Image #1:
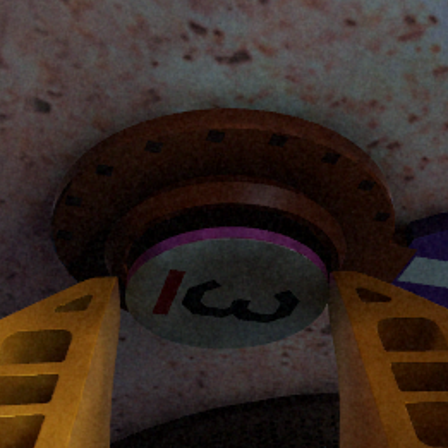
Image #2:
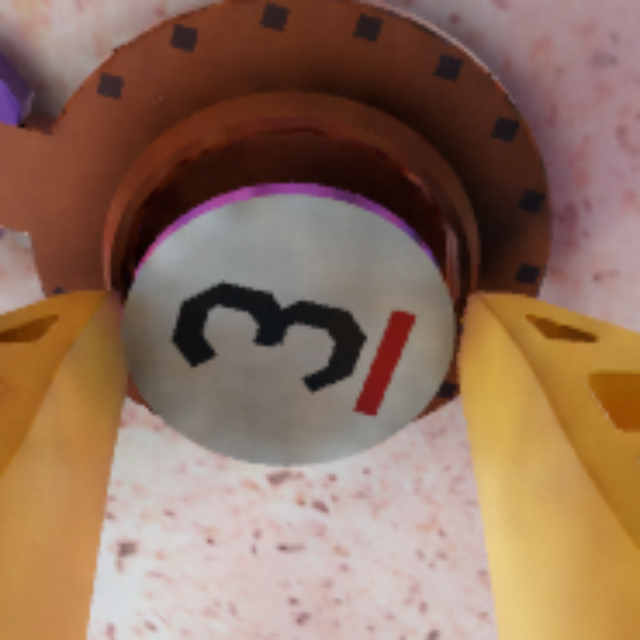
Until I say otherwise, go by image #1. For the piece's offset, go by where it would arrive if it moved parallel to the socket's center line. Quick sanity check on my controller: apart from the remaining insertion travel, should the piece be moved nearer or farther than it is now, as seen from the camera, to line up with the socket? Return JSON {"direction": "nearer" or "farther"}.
{"direction": "farther"}
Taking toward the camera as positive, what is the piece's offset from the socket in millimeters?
3 mm
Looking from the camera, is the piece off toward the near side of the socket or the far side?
Near side
